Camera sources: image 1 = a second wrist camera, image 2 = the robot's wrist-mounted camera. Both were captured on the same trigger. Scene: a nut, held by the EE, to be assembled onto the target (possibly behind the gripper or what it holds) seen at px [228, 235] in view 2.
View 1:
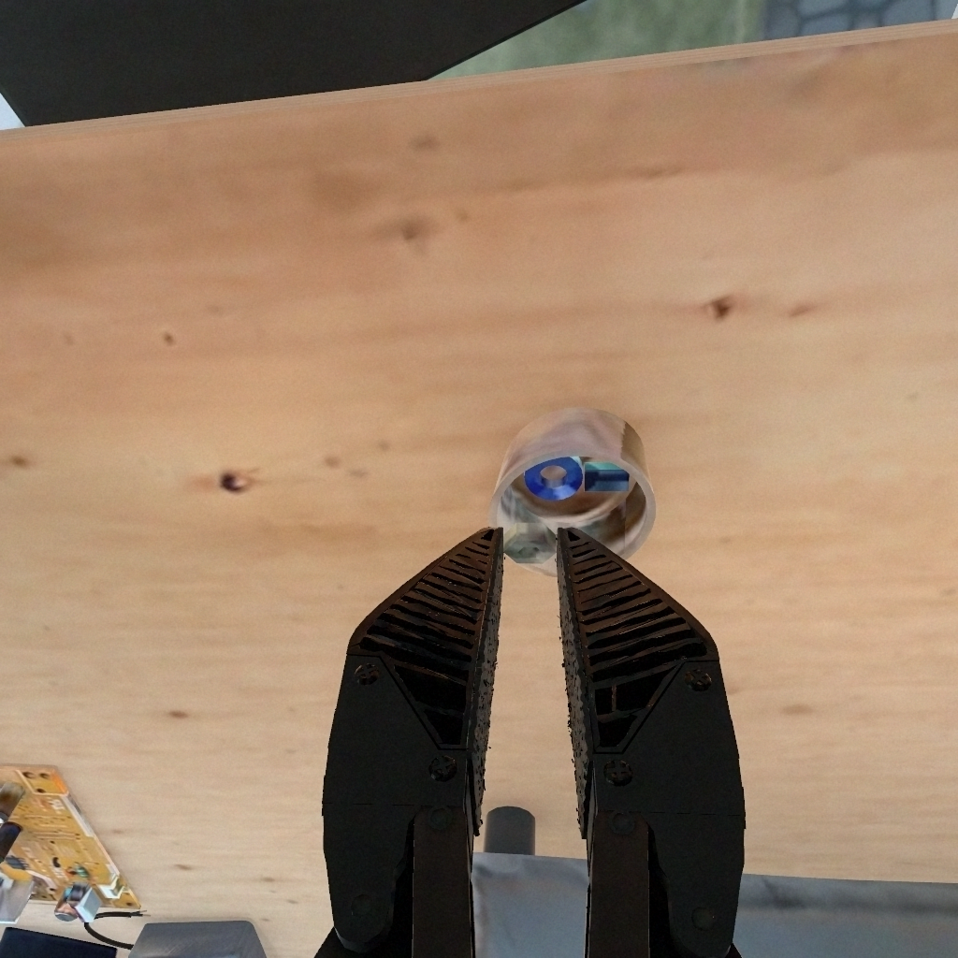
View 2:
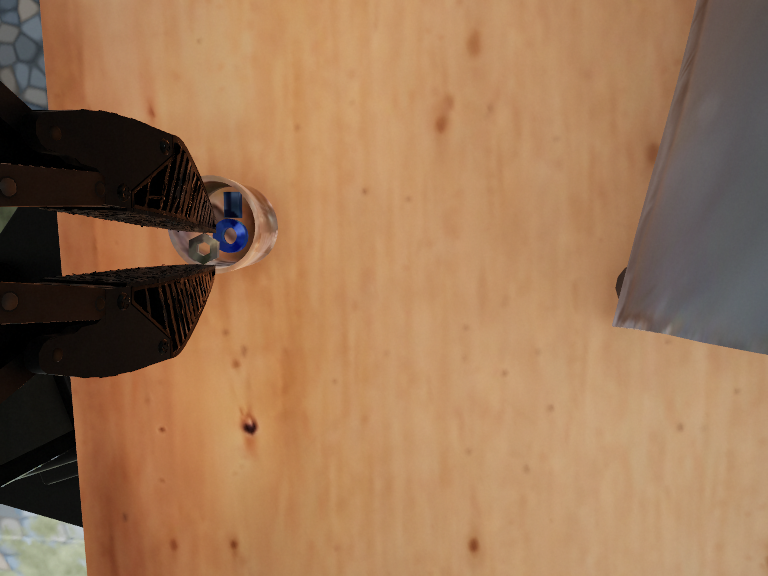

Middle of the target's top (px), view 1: (553, 477)
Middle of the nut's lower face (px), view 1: (529, 534)
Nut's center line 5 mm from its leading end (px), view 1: (529, 552)
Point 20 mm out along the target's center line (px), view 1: (554, 525)
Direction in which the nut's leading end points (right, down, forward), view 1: [0.04, -0.81, 0.58]
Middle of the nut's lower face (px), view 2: (205, 248)
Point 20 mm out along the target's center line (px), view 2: (207, 234)
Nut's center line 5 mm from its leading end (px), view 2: (203, 248)
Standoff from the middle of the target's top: 23 mm
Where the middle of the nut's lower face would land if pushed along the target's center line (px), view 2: (229, 248)
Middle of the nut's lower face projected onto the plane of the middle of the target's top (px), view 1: (531, 479)
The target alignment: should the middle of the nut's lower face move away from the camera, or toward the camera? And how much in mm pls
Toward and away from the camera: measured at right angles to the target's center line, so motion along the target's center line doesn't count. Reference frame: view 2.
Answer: Away, 1 mm
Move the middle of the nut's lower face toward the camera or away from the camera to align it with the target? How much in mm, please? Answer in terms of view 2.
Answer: Away, 1 mm
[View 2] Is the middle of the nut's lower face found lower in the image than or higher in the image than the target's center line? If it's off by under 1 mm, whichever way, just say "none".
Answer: Lower
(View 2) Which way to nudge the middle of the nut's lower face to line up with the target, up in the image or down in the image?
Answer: Up
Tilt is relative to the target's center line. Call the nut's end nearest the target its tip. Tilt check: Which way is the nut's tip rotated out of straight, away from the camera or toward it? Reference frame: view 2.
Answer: The tip is rotated 18° away from the camera.
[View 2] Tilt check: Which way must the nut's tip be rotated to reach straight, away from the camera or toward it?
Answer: The tip must be rotated 18° toward the camera.
